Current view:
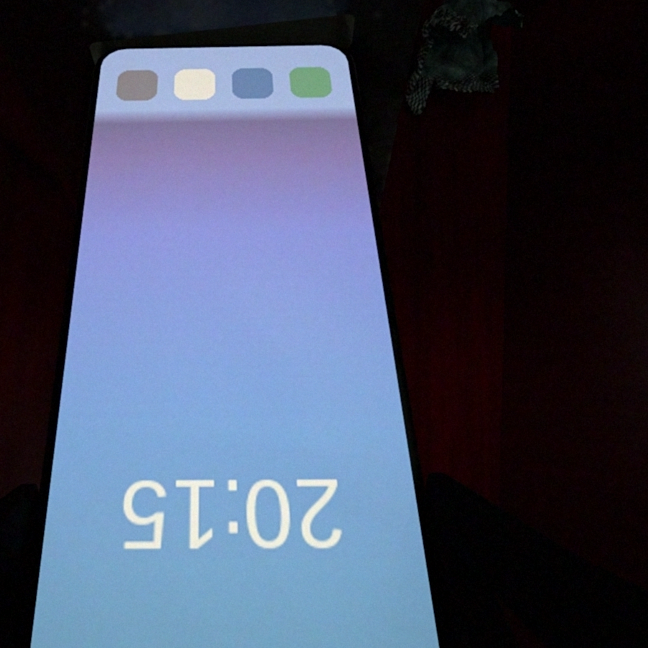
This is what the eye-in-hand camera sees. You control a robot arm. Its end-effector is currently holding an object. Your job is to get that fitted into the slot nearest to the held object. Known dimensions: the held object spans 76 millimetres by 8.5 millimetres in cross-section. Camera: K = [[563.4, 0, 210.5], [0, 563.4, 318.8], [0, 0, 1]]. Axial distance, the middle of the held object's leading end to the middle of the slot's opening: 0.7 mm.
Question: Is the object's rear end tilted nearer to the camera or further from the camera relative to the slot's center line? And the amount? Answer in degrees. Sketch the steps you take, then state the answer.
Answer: If it were straight, the object would be seen about 34° from end-on
It's seen about 39° from end-on
Its rear end leans 39 - 34 = 5° further from the camera, so its leading end points nearer to the camera
=> further, 5°
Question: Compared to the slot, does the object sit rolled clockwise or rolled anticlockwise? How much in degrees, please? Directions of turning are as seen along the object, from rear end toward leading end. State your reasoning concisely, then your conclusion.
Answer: Across its leading end, its midline runs from x=112, y=56 to x=335, y=52
Matched to the slot, that would run from x=114, y=64 to x=336, y=43
So it's rolled about 5° clockwise
=> clockwise, 5°
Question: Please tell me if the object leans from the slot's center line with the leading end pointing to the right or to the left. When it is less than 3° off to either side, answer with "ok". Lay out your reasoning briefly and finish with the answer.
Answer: Leading end at x=223, y=54
50 mm back along its center line: x=225, y=185
If it were straight, that would be at x=227, y=174
The difference has a component of 1.9 px to the left
At about 3.85 px/mm, that's 1.9 / 3.85 = 0.5 mm
Its rear end leans asin(0.5 / 50) = 1° that way, so its leading end points to the right
=> ok
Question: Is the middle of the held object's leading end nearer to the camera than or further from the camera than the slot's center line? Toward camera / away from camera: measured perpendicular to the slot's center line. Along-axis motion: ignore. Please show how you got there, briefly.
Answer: Leading end at x=223, y=54, slot at x=220, y=45
Gap along the axis ≈ 0.7 mm
Pushed straight in, it lands at x=223, y=52
Its miss has a component of 7.3 px further from the camera
Scale that way ≈ 3.07 px/mm
Offset = 7.3 / 3.07 = 2.4 mm
=> further
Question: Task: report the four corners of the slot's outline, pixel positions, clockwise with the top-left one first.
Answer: x=87, y=43, x=355, y=13, x=351, y=48, x=98, y=74
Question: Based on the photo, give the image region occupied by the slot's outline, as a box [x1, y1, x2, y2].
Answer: [87, 13, 355, 74]
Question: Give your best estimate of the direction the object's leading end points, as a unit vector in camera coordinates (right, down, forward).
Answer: [0.00, -0.90, 0.44]
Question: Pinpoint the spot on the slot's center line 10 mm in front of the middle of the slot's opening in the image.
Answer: x=221, y=66
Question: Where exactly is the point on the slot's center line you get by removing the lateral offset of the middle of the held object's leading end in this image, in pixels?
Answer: x=220, y=46
